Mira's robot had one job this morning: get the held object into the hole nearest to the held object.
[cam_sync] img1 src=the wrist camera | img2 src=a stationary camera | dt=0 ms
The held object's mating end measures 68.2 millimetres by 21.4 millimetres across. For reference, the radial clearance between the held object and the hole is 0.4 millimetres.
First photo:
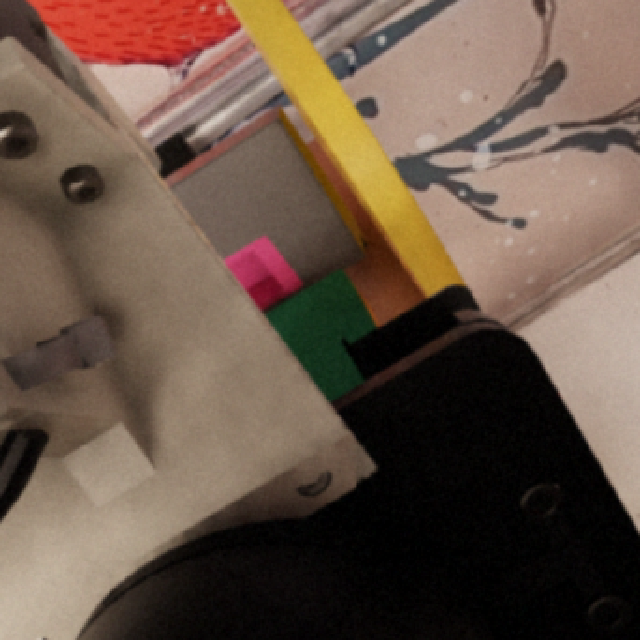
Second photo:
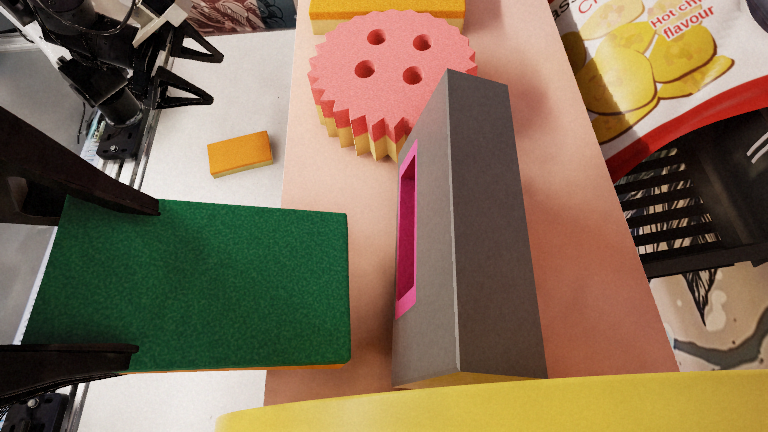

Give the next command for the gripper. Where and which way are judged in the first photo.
Swing the held object's rear end 4° to the left and 5° away from the viewer, pivoting on its leading end. Shift the held object 33.1 mm to the left and 7.3 mm away from the viewer. Then push it straight in.
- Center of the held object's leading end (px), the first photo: [281, 332]
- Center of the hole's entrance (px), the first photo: [200, 310]
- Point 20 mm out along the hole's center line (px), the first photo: [194, 332]
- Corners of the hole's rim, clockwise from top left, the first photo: [117, 330], [254, 247], [284, 290], [150, 368]
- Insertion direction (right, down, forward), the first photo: [-0.06, -0.43, 0.90]
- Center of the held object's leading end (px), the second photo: [344, 288]
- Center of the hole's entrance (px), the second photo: [406, 225]
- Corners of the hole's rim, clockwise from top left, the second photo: [415, 153], [414, 288], [397, 301], [400, 176]
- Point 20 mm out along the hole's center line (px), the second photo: [366, 218]
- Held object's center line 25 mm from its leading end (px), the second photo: [289, 287]
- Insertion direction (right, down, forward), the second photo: [0.96, 0.17, 0.23]
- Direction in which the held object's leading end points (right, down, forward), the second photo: [0.95, 0.08, 0.30]
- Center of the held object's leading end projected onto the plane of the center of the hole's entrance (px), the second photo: [394, 294]
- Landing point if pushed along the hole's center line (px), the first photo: [281, 305]

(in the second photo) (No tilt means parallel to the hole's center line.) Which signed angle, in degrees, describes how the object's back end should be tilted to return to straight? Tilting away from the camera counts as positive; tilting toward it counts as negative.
+4°

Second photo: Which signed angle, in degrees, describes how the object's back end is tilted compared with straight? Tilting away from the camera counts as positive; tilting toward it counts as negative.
-4°
